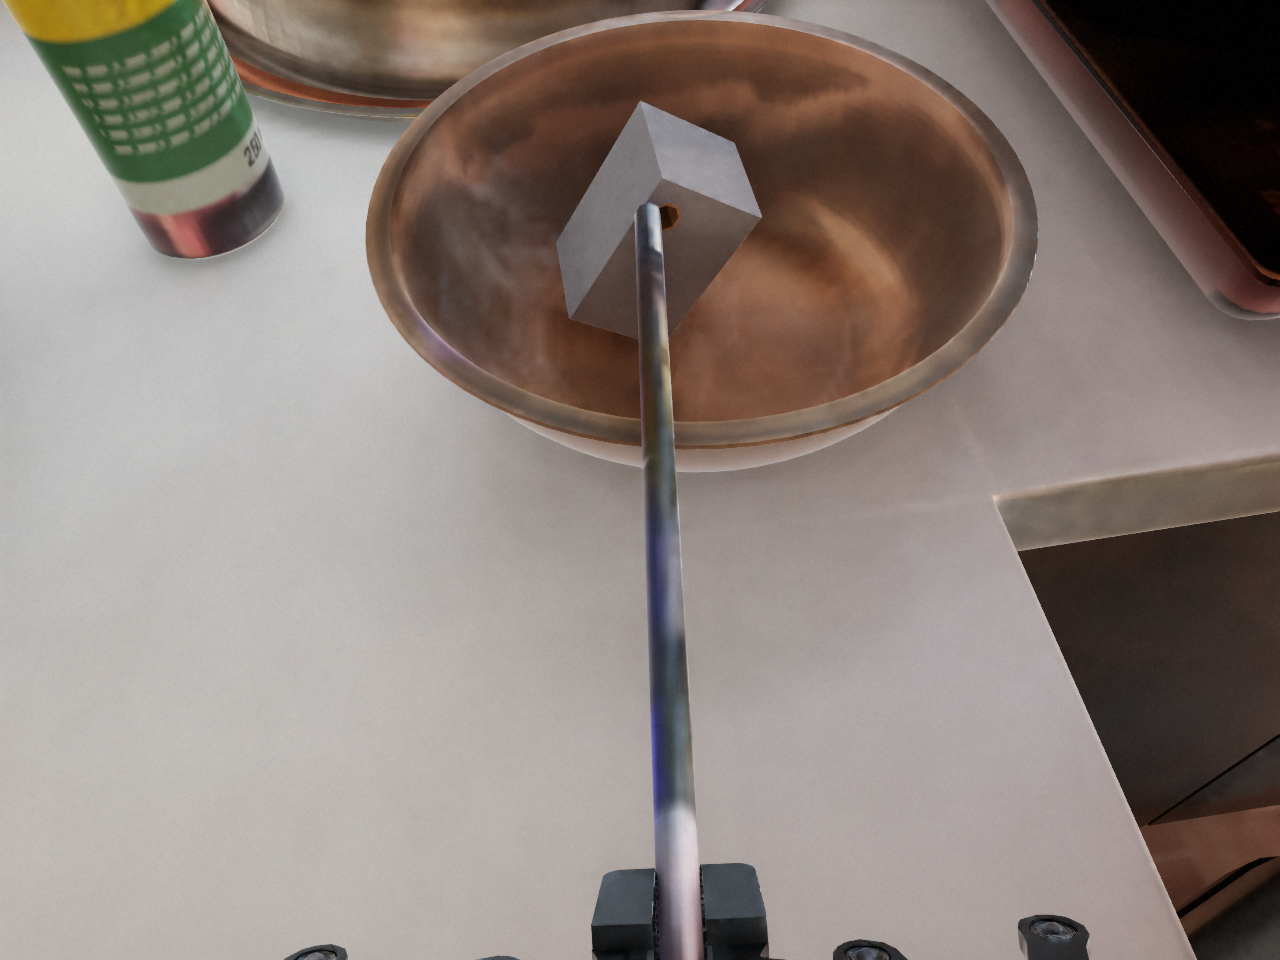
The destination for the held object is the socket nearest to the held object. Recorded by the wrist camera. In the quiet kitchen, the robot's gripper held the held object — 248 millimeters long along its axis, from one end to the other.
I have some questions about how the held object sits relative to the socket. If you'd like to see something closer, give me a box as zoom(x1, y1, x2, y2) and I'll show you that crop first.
zoom(570, 150, 690, 270)
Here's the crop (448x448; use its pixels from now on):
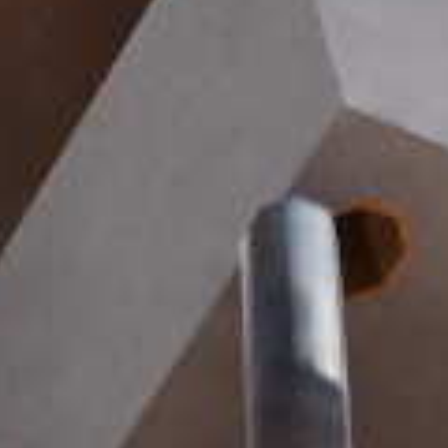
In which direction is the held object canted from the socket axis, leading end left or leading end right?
Right
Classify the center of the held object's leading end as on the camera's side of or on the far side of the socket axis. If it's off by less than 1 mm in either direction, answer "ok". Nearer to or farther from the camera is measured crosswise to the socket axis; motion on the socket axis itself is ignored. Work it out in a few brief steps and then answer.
Leading end at [289, 239], socket at [351, 253]
Gap along the axis ≈ 1.5 mm
Pushed straight in, it lands at [286, 227]
Its miss has a component of 43.7 px towards the camera
Scale that way ≈ 9.66 px/mm
Offset = 43.7 / 9.66 = 4.5 mm
Answer: Camera's side
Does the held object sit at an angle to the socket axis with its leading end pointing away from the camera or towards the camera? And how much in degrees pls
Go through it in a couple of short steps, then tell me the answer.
If it were straight, the held object would be seen about 39° from end-on
It's seen about 26° from end-on
Its rear end leans 39 - 26 = 13° towards the camera, so its leading end points away from the camera
Answer: 13° away
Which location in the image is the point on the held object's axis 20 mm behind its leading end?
[294, 355]
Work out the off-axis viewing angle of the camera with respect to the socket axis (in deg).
40
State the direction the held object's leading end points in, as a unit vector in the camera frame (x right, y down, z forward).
[-0.01, -0.67, 0.74]
